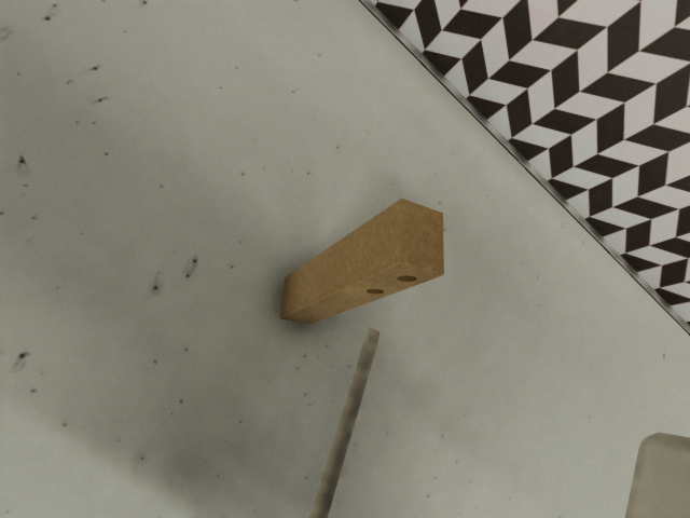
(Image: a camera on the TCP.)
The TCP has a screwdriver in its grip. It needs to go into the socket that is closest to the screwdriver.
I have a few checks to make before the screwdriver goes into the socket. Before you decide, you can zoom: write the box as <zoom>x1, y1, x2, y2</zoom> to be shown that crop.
<zoom>300, 260, 480, 440</zoom>
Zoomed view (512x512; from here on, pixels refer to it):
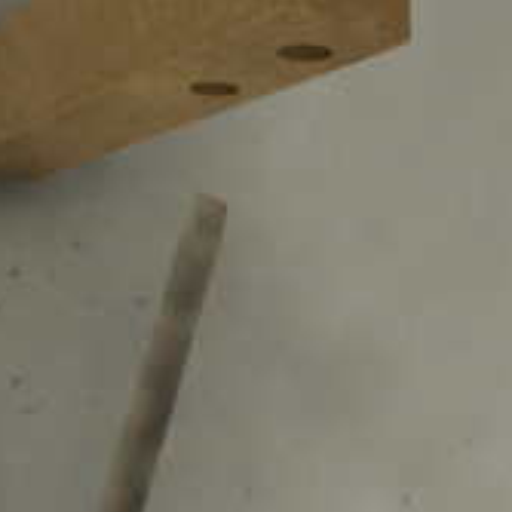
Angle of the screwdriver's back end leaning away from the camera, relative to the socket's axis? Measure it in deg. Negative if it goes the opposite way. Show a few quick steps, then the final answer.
If it were straight, the screwdriver would be seen about 78° from end-on
It's seen about 70° from end-on
Its back end leans 78 - 70 = 8° closer to the camera, so its leading end points farther from the camera
=> -8
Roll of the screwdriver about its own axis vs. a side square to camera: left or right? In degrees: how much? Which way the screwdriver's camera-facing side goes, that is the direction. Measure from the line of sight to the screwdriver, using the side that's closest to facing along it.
Hard to tell from this view: probably between 2° right and 37° right. A closer look or another angle would help.
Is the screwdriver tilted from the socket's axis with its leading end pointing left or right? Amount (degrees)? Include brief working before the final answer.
Leading end at (212, 197)
30 mm back along its center line: (134, 458)
If it were straight, that would be at (201, 474)
The difference has a component of 66.4 px left
At about 9.46 px/mm, that's 66.4 / 9.46 = 7.0 mm
Its back end leans asin(7.0 / 30) = 13° that way, so its leading end points right
=> Right, 13°
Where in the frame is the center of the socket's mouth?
(214, 89)
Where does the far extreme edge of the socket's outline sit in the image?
(213, 96)
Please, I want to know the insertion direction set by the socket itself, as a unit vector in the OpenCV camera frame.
[0.07, -0.93, 0.35]
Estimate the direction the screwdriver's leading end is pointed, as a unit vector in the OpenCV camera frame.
[0.31, -0.83, 0.46]
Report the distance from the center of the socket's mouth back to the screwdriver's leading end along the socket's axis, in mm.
13.0 mm
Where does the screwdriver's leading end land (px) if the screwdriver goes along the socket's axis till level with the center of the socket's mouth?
(217, 89)
